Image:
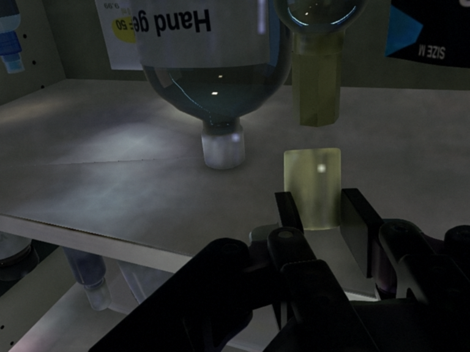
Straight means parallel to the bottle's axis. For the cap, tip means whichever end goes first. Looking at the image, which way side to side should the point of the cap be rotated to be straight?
Right
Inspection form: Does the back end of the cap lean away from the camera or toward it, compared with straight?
The back end leans 27° toward the camera.
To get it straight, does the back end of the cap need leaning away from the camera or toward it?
Away from the camera
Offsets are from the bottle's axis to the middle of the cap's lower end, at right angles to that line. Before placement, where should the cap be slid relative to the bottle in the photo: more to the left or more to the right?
It should be slid more to the right.
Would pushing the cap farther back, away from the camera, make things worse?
No
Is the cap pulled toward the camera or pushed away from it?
pulled
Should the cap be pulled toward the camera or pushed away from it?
pushed
